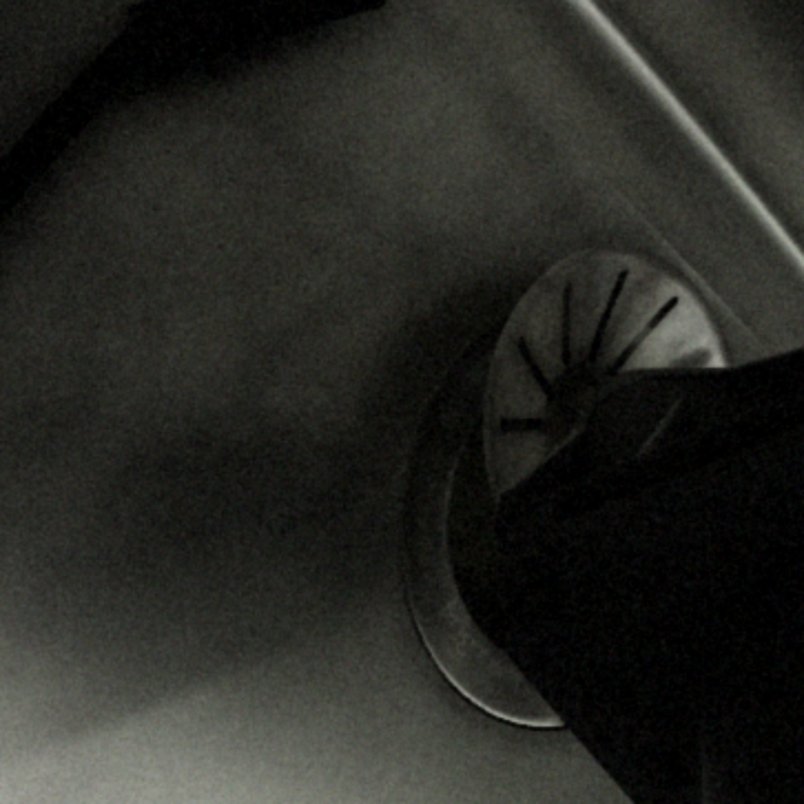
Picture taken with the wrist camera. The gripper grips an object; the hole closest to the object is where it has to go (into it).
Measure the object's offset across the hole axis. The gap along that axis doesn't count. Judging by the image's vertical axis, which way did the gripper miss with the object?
Up
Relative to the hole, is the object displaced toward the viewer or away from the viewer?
Toward the viewer
